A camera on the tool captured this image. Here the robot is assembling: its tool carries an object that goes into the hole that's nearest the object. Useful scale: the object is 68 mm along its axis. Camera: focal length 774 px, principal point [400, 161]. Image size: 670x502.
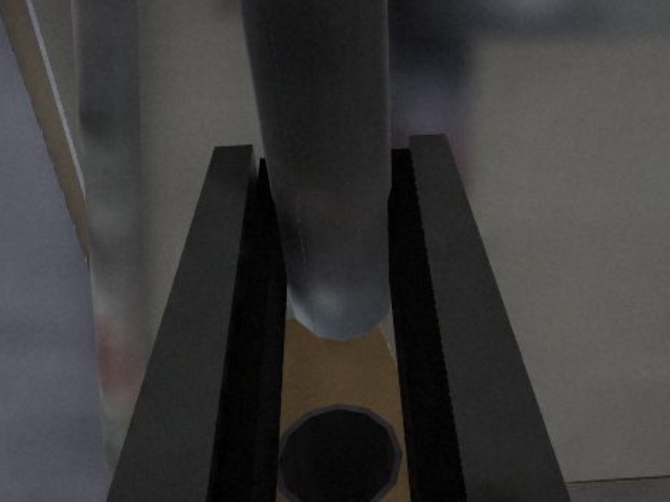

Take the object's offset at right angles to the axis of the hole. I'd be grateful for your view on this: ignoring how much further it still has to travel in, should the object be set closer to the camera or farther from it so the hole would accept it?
farther
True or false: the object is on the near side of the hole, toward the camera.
True
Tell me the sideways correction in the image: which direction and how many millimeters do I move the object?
Left, 2.3 mm
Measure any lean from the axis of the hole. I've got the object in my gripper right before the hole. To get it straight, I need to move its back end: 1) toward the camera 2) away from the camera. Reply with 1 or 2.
2
